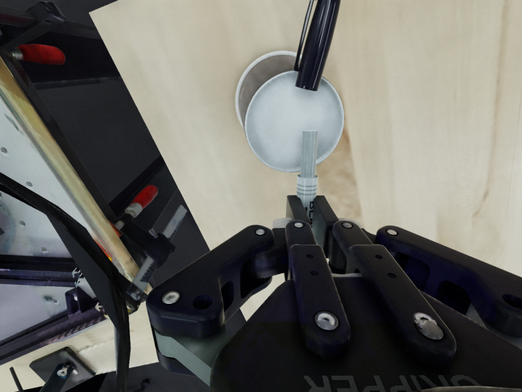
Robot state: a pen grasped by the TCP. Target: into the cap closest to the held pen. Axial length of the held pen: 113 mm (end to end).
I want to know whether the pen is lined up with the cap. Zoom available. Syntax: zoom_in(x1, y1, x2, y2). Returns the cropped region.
zoom_in(250, 70, 390, 210)
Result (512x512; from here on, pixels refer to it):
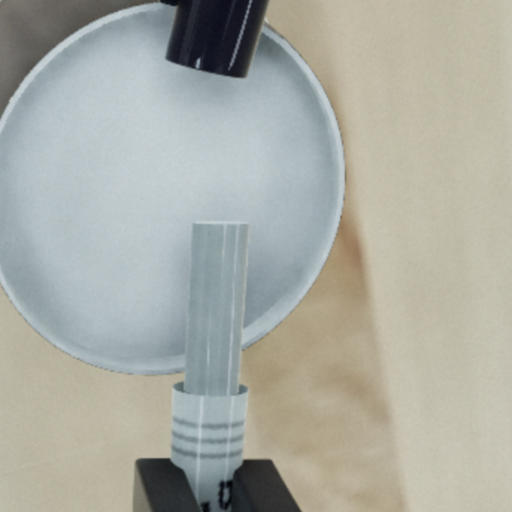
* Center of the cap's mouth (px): [205, 69]
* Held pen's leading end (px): [220, 222]
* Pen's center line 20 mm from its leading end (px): [213, 348]
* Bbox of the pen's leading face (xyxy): [191, 220, 249, 224]
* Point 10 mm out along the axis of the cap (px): [187, 137]
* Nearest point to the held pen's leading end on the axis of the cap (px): [168, 206]
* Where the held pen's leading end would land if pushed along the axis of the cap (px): [261, 83]
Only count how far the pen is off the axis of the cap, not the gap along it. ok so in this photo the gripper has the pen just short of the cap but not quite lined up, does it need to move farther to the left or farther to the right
farther to the left
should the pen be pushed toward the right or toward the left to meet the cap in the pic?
toward the left
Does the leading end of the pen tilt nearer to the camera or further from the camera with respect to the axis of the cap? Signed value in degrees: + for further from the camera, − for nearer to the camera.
7.6
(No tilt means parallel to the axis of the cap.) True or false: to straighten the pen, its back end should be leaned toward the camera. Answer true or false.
false
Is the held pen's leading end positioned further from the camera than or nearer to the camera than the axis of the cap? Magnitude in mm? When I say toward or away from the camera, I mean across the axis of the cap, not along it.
Hard to tell from this view: somewhere between 6.0 mm nearer and 9.0 mm further. A closer look or another angle would help.
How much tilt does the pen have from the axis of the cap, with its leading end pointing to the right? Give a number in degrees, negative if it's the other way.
-13.1
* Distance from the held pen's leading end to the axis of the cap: 8.8 mm
